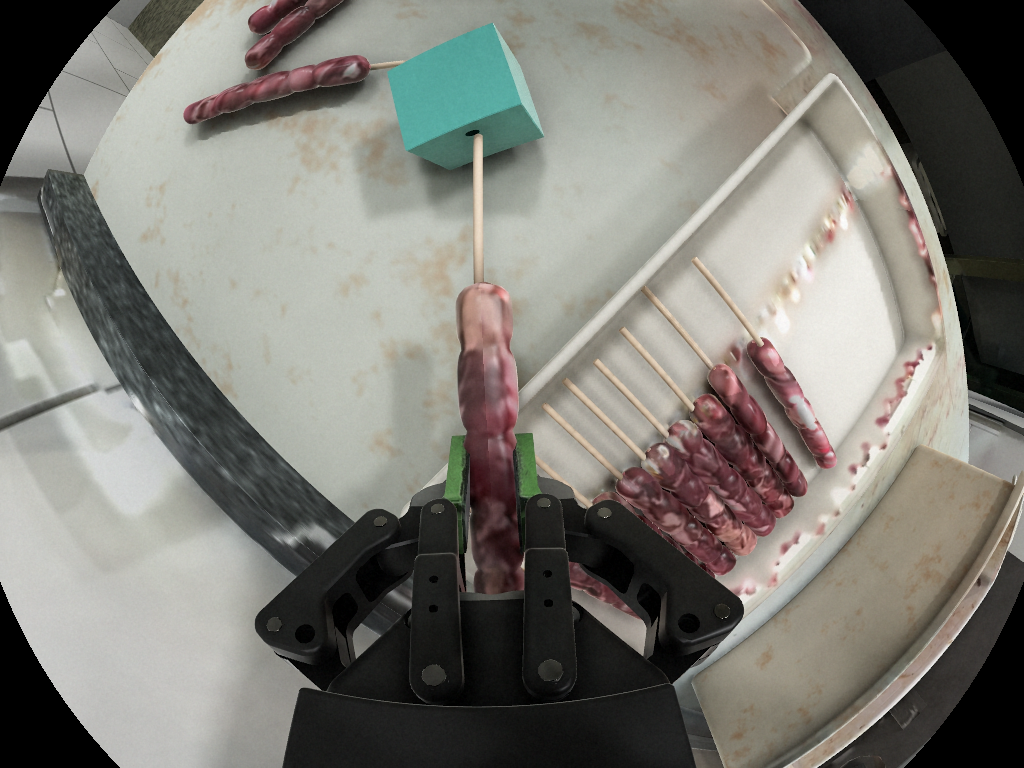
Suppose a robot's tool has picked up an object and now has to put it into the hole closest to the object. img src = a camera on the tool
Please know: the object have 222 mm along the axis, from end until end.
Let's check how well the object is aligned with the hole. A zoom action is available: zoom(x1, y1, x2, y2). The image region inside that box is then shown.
zoom(420, 100, 520, 200)
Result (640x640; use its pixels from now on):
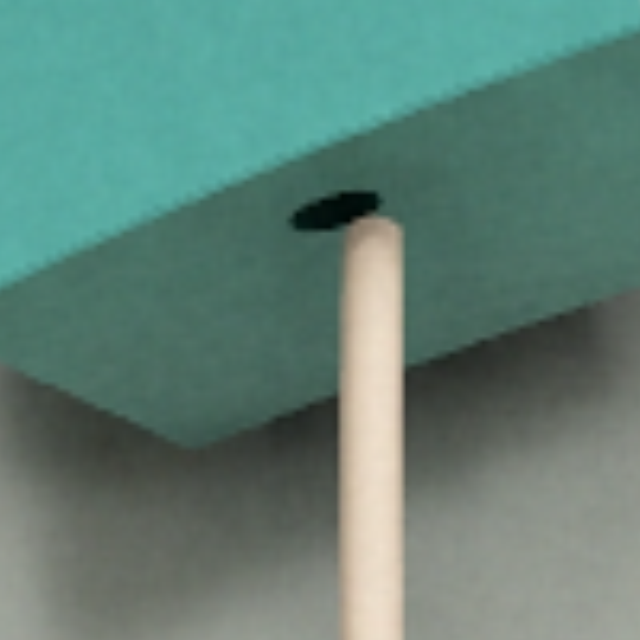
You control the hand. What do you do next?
Tilt the object's tail end 12° to the right and 12° further from the camera, pivoting on its leading end. Shift the object 2.2 mm to the left and 1.7 mm further from the camera. Then slide it straight in.
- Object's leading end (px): (372, 228)
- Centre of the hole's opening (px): (335, 211)
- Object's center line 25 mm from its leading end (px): (378, 515)
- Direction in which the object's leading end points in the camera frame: [-0.05, -1.00, -0.04]
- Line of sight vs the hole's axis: 65°
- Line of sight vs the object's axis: 54°
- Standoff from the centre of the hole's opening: 2.9 mm
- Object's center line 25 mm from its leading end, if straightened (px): (459, 530)
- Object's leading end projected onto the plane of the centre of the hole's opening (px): (362, 194)
